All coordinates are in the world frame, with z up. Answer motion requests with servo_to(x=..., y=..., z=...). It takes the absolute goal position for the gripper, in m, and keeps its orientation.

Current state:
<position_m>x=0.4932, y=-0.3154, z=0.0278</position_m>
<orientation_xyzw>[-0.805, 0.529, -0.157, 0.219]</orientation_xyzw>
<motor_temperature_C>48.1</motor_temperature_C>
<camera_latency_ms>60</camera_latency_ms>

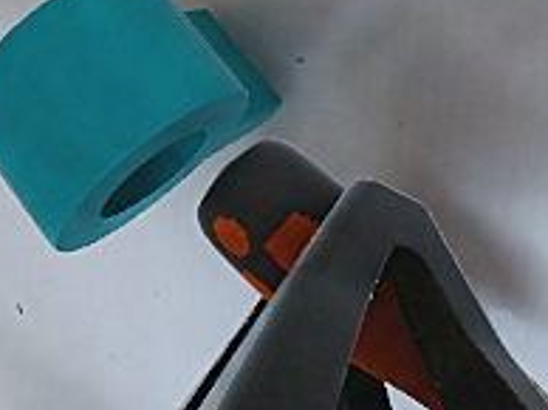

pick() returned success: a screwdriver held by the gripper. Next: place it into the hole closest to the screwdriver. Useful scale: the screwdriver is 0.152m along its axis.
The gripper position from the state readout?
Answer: x=0.4932, y=-0.3154, z=0.0278

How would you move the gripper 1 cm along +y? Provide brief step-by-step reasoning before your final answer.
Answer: Now at x=0.4932, y=-0.3154, z=0.0278
Move by x=0.0000, y=0.0100, z=0.0000
x: 0.4932 + 0.0000 = 0.4932
y: -0.3154 + 0.0100 = -0.3054
z: 0.0278 + 0.0000 = 0.0278
Answer: servo_to(x=0.4932, y=-0.3054, z=0.0278)
